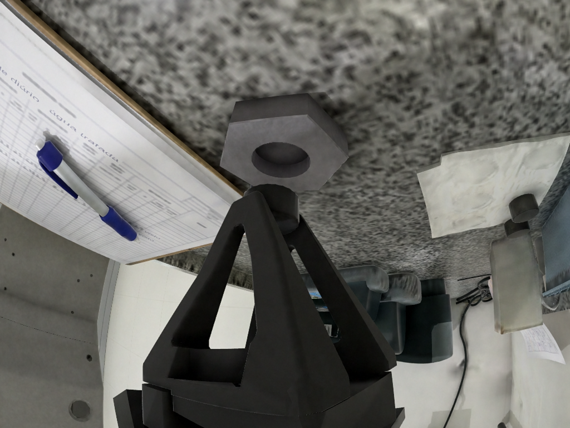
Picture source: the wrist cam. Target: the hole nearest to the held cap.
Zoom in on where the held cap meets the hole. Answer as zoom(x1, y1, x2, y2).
zoom(210, 110, 330, 230)
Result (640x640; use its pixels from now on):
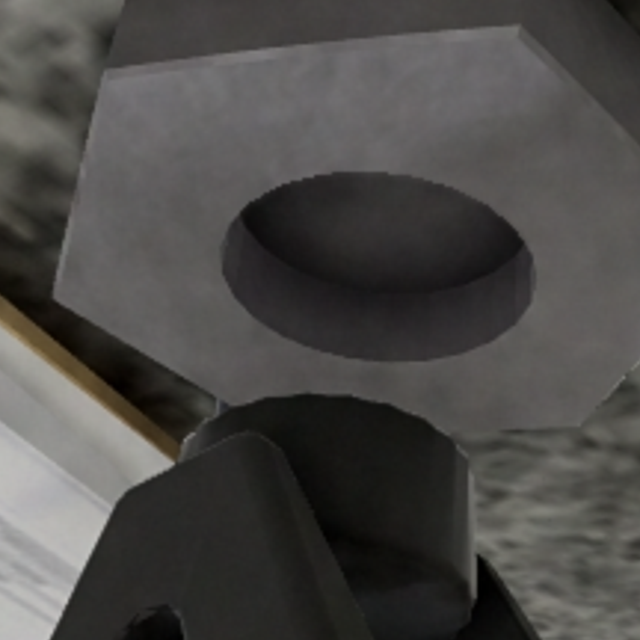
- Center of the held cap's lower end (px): [324, 472]
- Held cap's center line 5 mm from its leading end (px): [322, 523]
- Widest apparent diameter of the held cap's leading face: 299 px
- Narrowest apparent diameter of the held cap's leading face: 157 px
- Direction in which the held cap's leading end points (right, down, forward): [0.02, -0.87, 0.48]
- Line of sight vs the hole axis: 53 deg
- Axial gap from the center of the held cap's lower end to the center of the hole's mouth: 15 mm
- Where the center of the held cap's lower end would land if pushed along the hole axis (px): [340, 325]
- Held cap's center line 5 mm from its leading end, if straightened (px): [319, 525]
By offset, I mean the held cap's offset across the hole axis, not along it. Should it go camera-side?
Yes.
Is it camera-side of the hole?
No.
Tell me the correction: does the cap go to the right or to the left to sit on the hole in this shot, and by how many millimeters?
To the right, 3 millimeters
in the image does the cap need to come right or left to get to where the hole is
right
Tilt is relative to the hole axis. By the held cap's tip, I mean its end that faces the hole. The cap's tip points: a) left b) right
a
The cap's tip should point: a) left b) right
b
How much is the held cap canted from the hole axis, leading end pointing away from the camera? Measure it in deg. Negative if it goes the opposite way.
3
